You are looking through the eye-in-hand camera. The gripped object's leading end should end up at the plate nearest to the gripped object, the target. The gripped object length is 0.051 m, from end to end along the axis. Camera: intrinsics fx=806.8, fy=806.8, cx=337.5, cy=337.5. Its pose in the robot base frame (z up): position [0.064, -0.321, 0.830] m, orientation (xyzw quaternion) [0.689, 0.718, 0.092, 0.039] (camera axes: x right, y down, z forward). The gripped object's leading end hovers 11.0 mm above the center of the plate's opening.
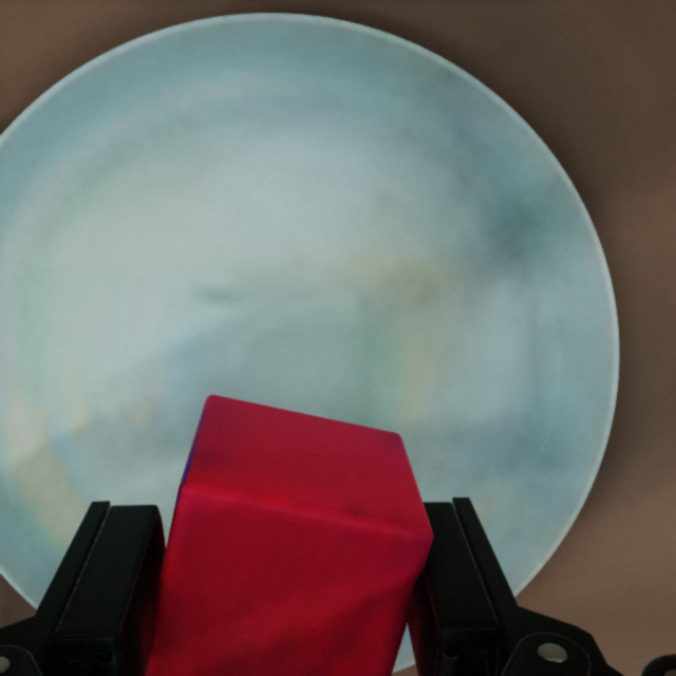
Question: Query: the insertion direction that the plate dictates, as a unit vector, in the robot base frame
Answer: [0.00, 0.00, -1.00]

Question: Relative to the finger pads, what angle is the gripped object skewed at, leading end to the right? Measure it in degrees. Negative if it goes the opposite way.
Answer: 0

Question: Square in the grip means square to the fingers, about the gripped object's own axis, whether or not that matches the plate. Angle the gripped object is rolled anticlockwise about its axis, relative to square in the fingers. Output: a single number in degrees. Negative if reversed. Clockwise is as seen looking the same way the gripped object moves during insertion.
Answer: -13

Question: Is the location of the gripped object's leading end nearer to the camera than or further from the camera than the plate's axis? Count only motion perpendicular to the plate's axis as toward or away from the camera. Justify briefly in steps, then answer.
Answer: Leading end at [284, 499], plate at [279, 381]
Gap along the axis ≈ 11.0 mm
Pushed straight in, it lands at [284, 483]
Its miss has a component of 102.5 px further from the camera
Scale that way ≈ 3.62 px/mm
Offset = 102.5 / 3.62 = 28.3 mm
=> Further

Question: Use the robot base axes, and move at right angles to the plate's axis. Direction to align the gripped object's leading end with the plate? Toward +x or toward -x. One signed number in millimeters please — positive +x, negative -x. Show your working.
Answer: Move to the right ≈ -1.0 mm, along [-0.05, 1.00, 0.00]
Move further from the camera ≈ -28.3 mm, along [1.00, 0.05, 0.00]
x: -1.0 × -0.05 + -28.3 × 1.0 = -28.2 mm
=> -28.2

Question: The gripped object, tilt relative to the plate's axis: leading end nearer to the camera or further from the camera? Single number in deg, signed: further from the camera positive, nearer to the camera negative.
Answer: -5

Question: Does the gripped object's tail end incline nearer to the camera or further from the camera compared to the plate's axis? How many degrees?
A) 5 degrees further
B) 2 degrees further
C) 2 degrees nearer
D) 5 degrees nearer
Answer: A
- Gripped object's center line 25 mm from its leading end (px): [283, 551]
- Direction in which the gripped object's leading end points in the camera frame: [-0.05, -0.27, 0.96]
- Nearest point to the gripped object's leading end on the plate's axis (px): [279, 392]
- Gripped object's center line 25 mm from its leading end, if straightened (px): [285, 541]
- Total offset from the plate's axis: 28.3 mm
